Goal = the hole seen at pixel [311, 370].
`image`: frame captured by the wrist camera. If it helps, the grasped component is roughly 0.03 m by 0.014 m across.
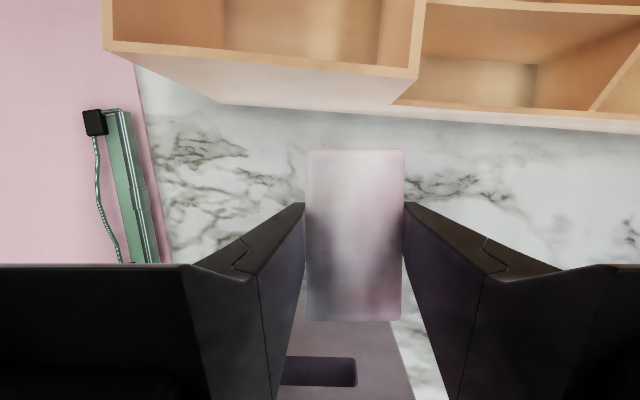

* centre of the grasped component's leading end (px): (352, 313)
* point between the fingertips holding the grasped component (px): (348, 217)
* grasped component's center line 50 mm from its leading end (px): (353, 161)
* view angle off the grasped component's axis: 66°
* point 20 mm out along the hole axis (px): (311, 317)
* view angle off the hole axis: 55°
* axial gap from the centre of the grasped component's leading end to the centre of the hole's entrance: 24.4 mm
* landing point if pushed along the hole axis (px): (350, 381)
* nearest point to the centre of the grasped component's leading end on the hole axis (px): (311, 305)
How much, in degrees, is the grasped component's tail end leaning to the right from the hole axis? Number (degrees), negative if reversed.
0
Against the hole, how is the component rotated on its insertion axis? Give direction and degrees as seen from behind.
Anticlockwise 2°
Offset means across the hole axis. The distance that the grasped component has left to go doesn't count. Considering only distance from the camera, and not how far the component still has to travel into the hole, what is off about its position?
It is too close to the camera
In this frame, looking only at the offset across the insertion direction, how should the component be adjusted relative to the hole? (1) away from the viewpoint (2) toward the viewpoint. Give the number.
1
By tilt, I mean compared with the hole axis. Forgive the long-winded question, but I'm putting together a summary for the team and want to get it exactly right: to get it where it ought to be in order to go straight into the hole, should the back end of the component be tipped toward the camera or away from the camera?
Toward
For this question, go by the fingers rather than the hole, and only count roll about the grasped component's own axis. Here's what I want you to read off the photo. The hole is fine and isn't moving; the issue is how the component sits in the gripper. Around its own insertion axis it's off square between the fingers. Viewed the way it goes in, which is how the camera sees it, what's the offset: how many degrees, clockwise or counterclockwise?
3 degrees counterclockwise
